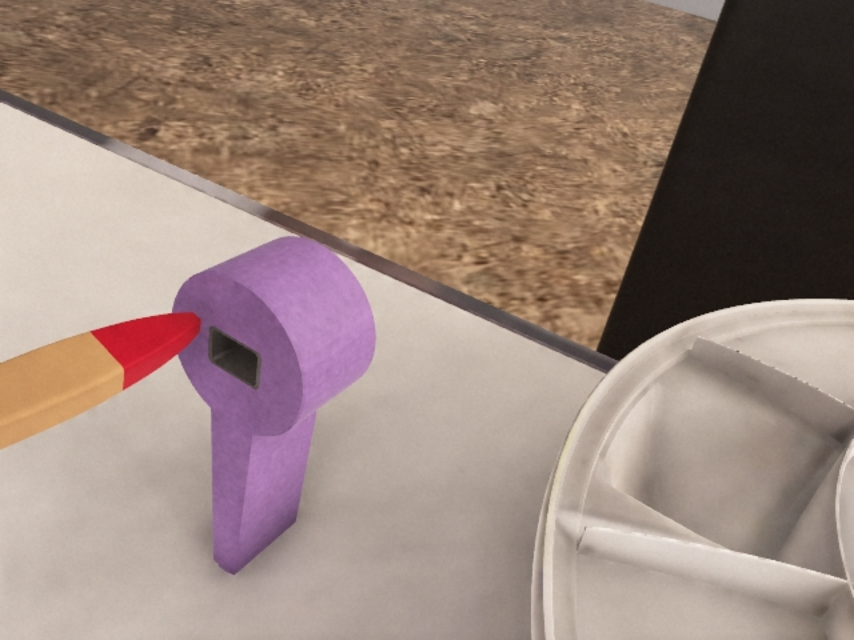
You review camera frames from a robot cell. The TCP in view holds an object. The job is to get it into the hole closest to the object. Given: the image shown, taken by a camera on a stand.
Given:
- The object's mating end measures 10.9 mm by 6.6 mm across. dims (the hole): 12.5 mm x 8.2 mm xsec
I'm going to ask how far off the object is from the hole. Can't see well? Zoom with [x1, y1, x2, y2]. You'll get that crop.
[0, 160, 340, 500]
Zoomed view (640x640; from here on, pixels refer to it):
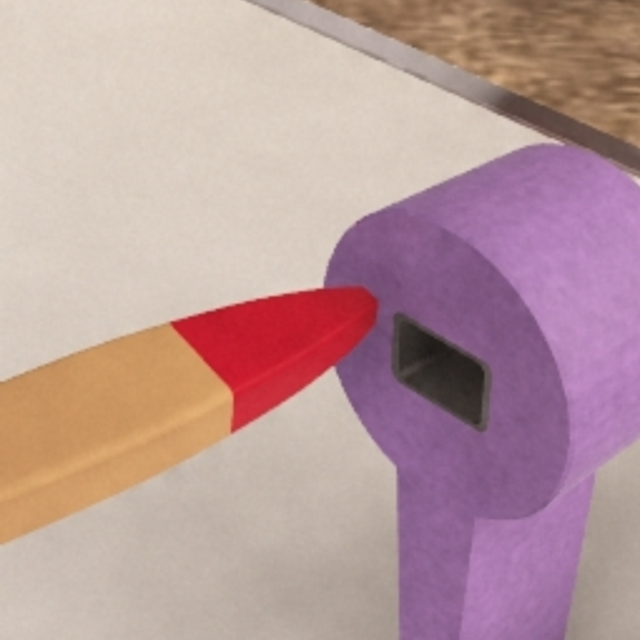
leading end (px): (368, 306)
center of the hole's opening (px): (440, 372)
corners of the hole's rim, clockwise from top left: (400, 316), (485, 367), (480, 427), (397, 376)
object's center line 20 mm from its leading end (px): (197, 379)
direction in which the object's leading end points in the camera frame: [0.63, -0.35, 0.69]
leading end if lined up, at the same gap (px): (417, 385)
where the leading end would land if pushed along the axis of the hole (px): (392, 294)
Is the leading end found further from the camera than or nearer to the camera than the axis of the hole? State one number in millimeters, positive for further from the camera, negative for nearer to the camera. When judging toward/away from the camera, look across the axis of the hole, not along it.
0.4
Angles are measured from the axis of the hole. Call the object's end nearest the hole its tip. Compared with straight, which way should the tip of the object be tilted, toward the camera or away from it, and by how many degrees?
Away from the camera, 6°
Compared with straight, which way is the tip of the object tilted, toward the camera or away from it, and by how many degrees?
Toward the camera, 6°
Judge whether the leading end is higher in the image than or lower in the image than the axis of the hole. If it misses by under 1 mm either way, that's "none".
higher
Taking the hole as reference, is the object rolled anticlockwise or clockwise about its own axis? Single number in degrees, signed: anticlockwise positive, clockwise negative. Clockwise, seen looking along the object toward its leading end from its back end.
-11
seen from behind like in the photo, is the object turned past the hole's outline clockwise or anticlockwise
clockwise
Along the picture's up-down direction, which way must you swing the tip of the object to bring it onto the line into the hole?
Upward
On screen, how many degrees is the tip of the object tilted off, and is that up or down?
3°, down
